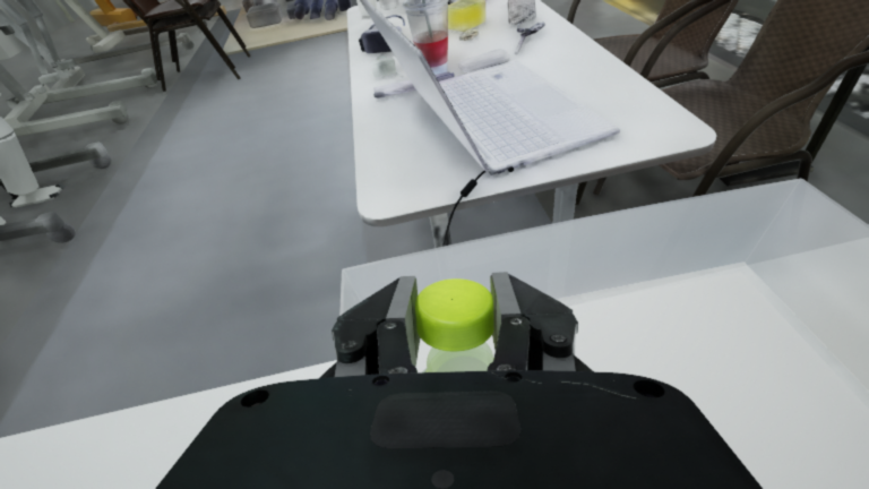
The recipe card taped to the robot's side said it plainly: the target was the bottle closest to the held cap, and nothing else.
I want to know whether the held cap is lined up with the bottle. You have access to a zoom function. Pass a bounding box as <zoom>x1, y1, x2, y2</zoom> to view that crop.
<zoom>390, 270, 550, 430</zoom>
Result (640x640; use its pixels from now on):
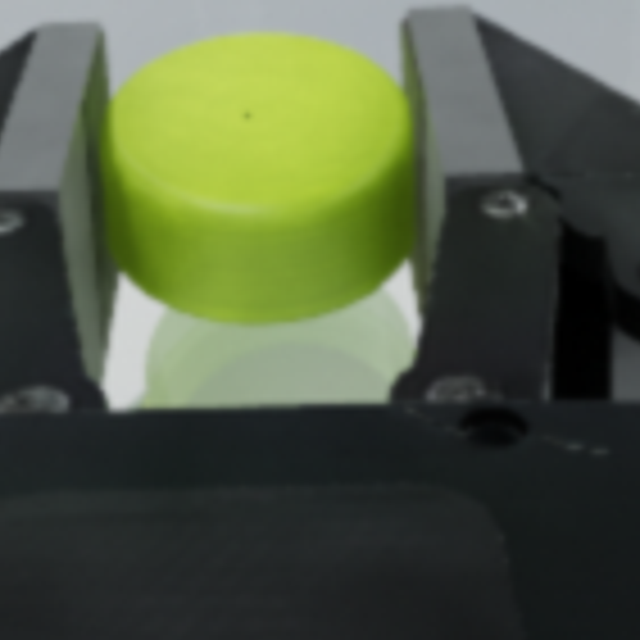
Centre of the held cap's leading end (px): [261, 216]
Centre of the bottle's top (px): [280, 362]
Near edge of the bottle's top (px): [301, 490]
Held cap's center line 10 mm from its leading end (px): [256, 131]
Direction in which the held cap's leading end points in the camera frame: [0.07, 0.88, 0.47]
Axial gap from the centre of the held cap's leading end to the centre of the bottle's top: 0.76 cm
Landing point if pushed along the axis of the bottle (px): [269, 262]
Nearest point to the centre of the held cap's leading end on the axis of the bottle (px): [272, 318]
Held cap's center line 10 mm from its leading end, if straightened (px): [250, 152]
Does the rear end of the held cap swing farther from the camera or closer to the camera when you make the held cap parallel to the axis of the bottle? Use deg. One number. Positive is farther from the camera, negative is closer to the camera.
-15
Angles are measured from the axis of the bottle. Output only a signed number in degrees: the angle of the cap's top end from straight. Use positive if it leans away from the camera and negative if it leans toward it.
15
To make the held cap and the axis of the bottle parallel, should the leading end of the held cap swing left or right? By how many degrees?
Right, 5°
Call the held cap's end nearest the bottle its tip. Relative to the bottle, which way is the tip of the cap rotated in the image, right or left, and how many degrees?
Left, 5 degrees
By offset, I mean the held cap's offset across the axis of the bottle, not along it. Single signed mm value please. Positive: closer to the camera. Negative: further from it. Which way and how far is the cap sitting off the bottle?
-11.3
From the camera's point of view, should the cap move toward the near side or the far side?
Toward the near side.
